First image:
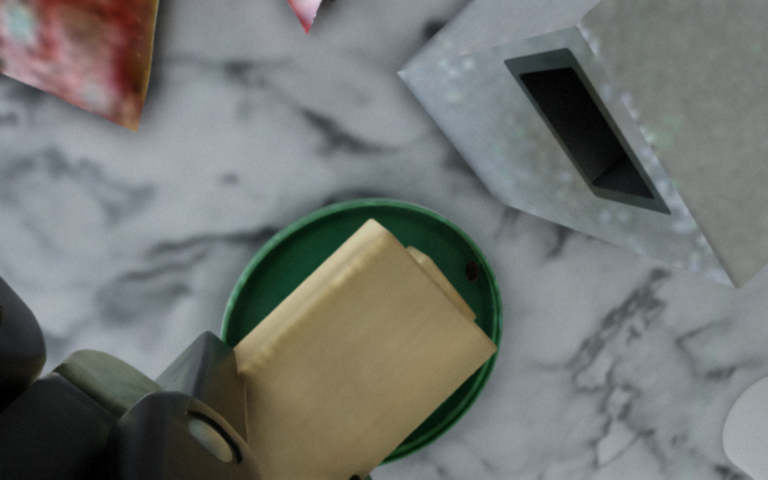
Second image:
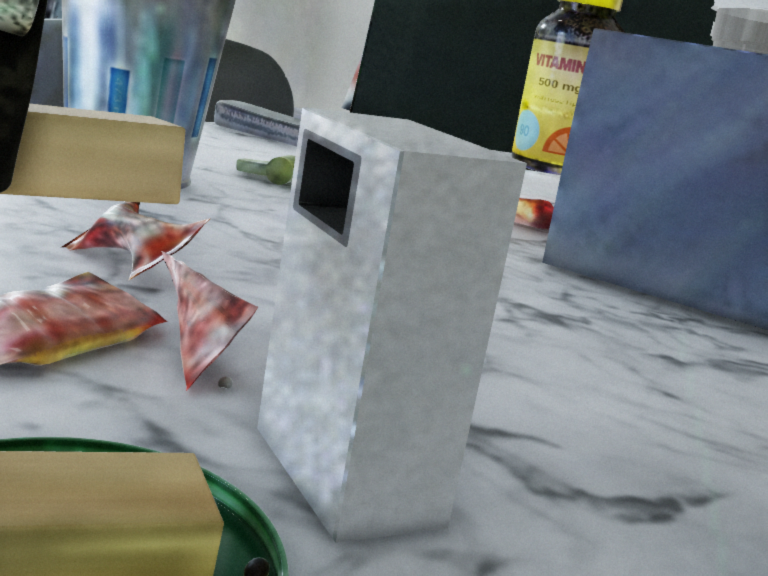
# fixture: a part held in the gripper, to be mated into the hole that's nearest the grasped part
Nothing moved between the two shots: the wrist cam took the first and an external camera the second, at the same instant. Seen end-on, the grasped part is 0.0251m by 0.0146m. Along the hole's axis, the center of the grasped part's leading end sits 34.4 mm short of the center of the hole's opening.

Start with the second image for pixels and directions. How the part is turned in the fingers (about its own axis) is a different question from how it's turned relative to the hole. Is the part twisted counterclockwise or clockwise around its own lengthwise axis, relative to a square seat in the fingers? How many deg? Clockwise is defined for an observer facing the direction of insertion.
0°
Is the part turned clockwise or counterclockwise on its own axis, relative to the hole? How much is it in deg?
Counterclockwise, 5°
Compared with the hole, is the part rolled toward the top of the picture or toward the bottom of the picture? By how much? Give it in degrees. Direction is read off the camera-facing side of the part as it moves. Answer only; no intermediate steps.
Up, 5°
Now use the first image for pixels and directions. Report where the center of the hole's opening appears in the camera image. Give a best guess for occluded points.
(584, 134)
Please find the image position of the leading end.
(432, 279)
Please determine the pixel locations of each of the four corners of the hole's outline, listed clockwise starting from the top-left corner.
(517, 74), (572, 66), (655, 199), (593, 186)
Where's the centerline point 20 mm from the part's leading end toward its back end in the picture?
(339, 368)
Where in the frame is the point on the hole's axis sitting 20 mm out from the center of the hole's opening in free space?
(495, 218)
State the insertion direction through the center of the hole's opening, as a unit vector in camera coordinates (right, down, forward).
[0.73, -0.68, 0.02]
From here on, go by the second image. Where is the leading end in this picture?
(166, 158)
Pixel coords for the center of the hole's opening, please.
(324, 184)
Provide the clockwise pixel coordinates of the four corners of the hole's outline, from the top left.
(307, 138), (354, 162), (342, 235), (298, 204)
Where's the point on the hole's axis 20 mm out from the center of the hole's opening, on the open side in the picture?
(235, 177)
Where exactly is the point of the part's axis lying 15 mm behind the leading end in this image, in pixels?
(88, 152)
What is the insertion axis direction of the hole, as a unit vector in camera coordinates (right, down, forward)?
[0.88, 0.02, 0.47]
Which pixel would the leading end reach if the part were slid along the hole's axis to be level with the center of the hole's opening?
(324, 171)
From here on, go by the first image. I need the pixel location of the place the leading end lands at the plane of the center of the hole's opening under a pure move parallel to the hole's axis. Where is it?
(591, 130)
